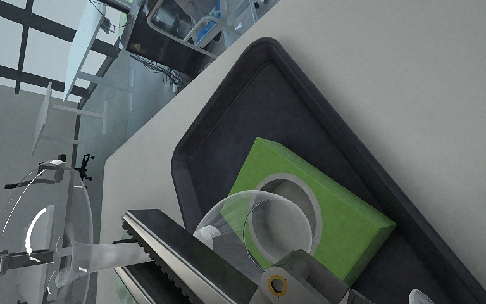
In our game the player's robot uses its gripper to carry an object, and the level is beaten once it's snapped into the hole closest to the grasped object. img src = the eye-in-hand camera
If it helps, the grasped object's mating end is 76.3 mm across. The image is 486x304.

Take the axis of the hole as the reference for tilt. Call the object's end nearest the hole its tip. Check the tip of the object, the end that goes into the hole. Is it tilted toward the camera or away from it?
Away from it
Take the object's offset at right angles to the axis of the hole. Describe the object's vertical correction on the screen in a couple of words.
Move it up
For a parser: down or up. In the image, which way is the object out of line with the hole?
down
